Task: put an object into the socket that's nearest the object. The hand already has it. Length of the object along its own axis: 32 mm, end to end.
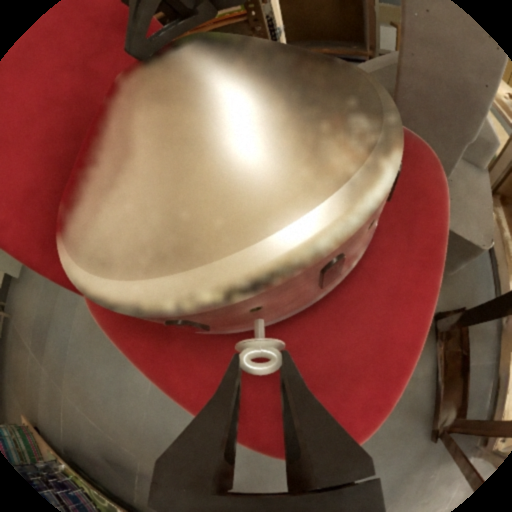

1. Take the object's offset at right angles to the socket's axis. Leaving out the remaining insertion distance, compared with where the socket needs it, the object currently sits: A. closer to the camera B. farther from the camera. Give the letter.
B
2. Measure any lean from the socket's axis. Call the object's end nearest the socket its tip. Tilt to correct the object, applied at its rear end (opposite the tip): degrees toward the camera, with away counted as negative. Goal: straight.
-15°
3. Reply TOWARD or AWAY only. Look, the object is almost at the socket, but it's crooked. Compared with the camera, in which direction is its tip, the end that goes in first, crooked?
AWAY
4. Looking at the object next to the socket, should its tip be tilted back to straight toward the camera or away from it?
Its tip should be tilted back toward the camera.
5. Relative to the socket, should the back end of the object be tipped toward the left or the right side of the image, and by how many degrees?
Toward the right side, 14 degrees
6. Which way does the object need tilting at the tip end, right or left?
Left
